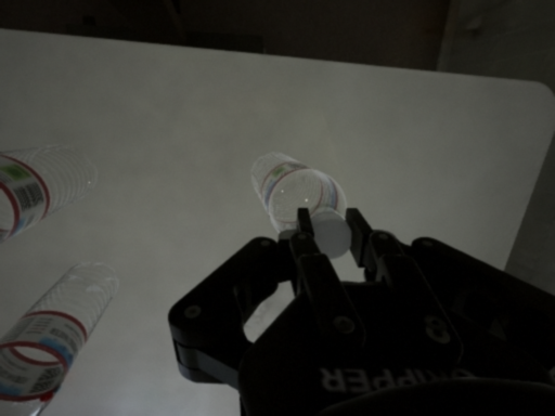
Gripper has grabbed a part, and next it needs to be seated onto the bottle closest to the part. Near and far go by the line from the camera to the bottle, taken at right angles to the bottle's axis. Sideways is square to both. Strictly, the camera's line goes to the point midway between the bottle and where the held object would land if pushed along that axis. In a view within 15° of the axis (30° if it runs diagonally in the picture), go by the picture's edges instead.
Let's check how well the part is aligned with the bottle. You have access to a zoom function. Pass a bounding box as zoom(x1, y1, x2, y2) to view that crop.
zoom(270, 150, 380, 260)
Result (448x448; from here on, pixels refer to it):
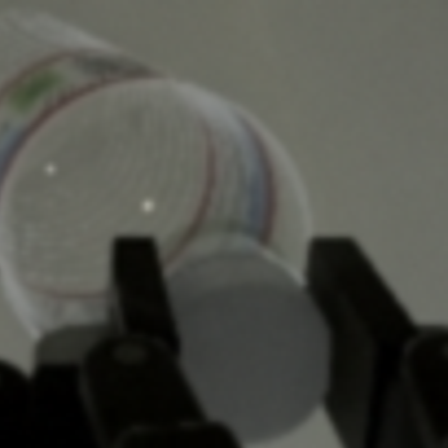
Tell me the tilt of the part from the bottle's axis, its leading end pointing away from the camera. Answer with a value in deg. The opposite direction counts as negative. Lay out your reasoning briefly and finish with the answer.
Leading end at (228, 331)
10 mm back along its center line: (239, 356)
If it were straight, that would be at (253, 357)
The difference has a component of 10.0 px nearer to the camera
At about 5.38 px/mm, that's 10.0 / 5.38 = 1.9 mm
Its rear end leans asin(1.9 / 10) = 11° that way, so its leading end points further from the camera
=> 11
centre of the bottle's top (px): (215, 299)
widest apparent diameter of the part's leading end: 173 px
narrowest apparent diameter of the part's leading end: 157 px
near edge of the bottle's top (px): (161, 246)
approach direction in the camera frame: [-0.22, -0.32, 0.92]
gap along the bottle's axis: 11.9 mm
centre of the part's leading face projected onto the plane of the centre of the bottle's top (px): (200, 304)
